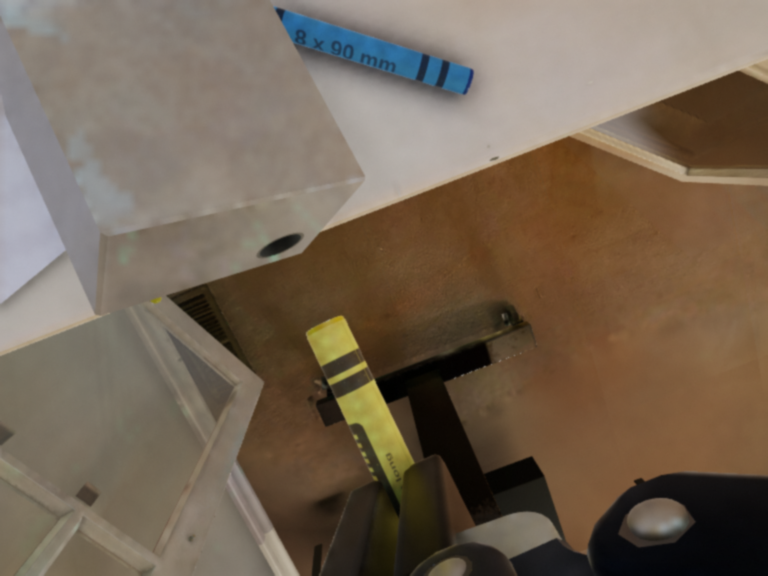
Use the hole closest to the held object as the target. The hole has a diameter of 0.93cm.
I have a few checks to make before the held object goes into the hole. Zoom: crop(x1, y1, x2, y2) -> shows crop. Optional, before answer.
crop(180, 110, 530, 460)
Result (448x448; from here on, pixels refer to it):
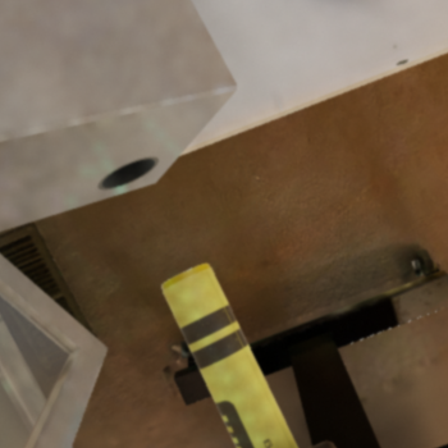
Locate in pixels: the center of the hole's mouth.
[128, 173]
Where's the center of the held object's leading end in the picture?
[184, 273]
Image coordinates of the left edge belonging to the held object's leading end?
[159, 285]
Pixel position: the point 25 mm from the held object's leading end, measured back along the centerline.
[256, 425]
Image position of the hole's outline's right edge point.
[154, 161]
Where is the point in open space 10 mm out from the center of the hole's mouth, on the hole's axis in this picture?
[156, 228]
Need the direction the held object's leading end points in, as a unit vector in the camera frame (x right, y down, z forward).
[-0.44, -0.89, 0.10]
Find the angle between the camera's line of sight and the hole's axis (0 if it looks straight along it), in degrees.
73°
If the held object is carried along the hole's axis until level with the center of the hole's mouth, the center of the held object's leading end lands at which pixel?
[129, 165]
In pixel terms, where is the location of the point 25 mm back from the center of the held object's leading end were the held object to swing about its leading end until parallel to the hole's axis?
[260, 424]
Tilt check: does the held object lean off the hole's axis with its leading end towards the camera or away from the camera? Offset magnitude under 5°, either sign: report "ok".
ok
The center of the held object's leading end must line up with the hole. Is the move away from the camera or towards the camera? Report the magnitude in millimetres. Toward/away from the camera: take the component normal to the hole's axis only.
Away, 4.0 mm
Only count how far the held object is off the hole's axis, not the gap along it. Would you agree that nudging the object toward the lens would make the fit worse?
Yes
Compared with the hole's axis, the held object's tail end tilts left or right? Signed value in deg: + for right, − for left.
-1
